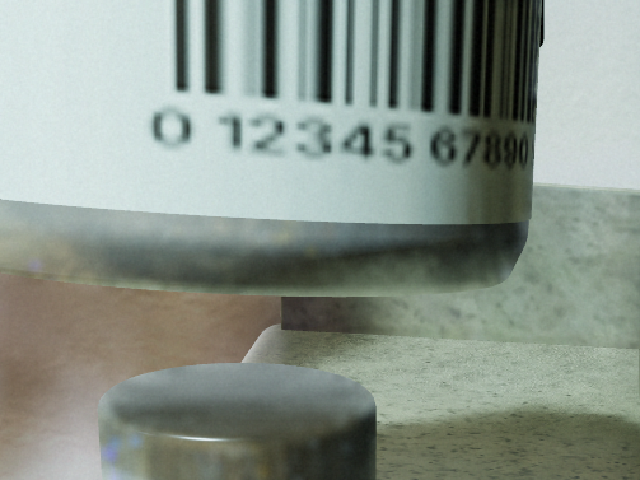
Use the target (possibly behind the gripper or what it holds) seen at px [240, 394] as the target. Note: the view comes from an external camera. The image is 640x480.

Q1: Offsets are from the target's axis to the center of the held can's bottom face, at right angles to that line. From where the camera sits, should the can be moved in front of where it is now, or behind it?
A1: behind

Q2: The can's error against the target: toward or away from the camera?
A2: Toward

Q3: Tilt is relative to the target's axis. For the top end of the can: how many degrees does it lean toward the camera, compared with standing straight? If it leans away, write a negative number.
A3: -6°

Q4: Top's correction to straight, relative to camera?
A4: 6° toward the camera.

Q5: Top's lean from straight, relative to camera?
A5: 6° away from the camera.
